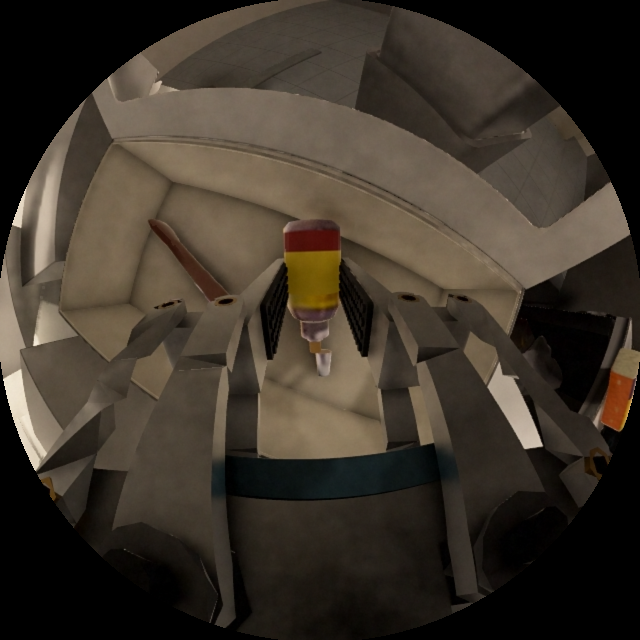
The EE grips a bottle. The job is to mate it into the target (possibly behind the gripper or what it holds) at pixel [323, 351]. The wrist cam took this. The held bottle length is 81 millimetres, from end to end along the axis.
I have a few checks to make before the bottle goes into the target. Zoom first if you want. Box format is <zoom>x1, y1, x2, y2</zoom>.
<zoom>270, 290, 370, 390</zoom>
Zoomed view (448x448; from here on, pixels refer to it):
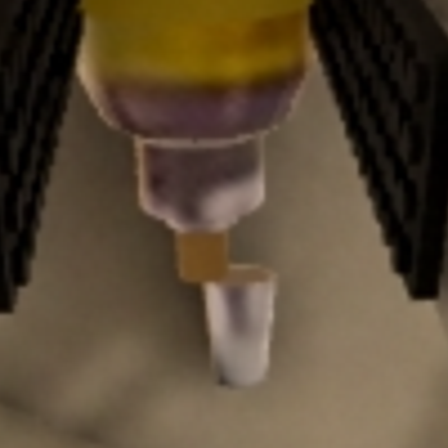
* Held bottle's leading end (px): [204, 271]
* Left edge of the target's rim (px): [209, 276]
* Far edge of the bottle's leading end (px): [204, 260]
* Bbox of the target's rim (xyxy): [209, 267, 268, 285]
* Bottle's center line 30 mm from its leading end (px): [197, 74]
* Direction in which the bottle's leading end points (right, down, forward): [0.02, 0.94, 0.33]
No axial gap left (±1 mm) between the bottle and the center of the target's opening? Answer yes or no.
Yes
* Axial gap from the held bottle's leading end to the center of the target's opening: 0.001 m
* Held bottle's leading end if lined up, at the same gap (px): [238, 271]
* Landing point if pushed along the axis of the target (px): [204, 277]
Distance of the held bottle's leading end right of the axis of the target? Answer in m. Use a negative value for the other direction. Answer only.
-0.005
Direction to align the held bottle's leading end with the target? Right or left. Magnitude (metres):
Right, 0.005 m
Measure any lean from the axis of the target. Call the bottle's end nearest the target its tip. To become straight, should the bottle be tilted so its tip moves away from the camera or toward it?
It should be tilted so its tip moves toward the camera.
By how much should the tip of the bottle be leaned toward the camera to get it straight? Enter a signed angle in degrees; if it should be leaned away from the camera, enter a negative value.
10°
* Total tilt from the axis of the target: 10°
